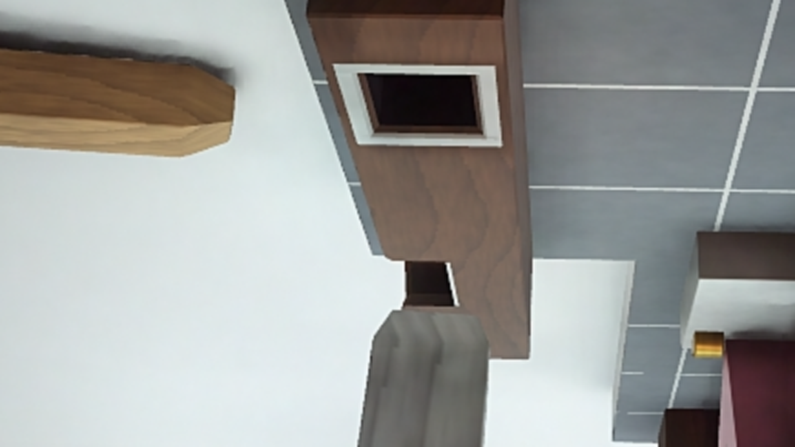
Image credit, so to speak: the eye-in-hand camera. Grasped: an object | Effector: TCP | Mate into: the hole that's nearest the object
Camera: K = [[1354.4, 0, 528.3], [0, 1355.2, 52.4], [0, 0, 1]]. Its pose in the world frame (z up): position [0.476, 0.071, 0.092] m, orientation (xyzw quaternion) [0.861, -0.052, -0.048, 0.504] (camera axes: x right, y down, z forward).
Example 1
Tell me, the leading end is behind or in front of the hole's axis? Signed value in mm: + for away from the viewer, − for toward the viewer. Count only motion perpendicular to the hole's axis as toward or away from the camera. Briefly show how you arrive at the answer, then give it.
Leading end at (435,338), hole at (422,107)
Gap along the axis ≈ 25.4 mm
Pushed straight in, it lands at (451,87)
Its miss has a component of 21.4 px toward the viewer
Scale that way ≈ 4.54 px/mm
Offset = 21.4 / 4.54 = 4.7 mm
=> -4.7
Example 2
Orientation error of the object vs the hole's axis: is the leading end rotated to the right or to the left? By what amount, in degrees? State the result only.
2 degrees right
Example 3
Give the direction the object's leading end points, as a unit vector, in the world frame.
[0.00, -0.19, -0.98]
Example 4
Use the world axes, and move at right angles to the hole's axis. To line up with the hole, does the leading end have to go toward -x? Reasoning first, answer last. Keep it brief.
Move to the right ≈ -2.8 mm, along [0.97, -0.23, 0.00]
Move away from the viewer ≈ 4.7 mm, along [-0.23, -0.97, 0.00]
x: -2.8 × 0.97 + 4.7 × -0.23 = -3.8 mm
=> Yes
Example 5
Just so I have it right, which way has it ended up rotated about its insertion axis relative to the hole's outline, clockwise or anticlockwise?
Clockwise
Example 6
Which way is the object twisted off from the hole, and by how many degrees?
Clockwise, 3°
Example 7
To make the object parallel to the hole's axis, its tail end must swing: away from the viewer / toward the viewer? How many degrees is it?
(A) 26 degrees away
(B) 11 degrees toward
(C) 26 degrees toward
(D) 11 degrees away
D
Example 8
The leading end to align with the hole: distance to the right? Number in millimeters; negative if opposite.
-2.8
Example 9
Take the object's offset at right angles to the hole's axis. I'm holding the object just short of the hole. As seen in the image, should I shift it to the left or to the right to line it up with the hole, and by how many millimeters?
To the left, 2.8 mm
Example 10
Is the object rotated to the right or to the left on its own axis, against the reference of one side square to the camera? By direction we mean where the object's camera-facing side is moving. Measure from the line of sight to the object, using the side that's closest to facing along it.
Left
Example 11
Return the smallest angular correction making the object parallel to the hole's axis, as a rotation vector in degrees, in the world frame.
[11, 0, 0]
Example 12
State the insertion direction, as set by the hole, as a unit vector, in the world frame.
[0.00, 0.00, -1.00]
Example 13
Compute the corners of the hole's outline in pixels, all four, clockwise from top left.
(357,75), (474,77), (481,136), (374,135)
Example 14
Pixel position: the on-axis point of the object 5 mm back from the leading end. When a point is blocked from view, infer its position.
(430,390)
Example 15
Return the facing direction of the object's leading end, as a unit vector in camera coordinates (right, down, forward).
[0.05, -0.76, 0.64]
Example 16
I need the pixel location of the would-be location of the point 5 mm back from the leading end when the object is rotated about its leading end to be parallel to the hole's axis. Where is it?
(432,394)
